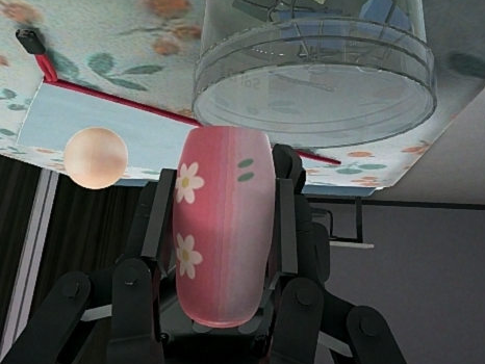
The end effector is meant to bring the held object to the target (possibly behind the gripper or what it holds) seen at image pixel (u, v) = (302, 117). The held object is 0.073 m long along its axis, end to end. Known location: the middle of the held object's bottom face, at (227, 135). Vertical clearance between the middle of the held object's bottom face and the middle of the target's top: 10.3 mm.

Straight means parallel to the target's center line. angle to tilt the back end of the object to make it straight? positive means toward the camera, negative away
+5°
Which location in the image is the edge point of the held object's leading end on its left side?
(188, 134)
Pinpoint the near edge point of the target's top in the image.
(321, 59)
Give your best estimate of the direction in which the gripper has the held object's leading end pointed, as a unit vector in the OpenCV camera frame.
[0.07, -0.98, 0.19]
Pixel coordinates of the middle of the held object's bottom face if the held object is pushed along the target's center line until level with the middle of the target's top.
(229, 112)
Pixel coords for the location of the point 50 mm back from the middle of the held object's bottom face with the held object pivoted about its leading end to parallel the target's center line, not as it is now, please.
(219, 260)
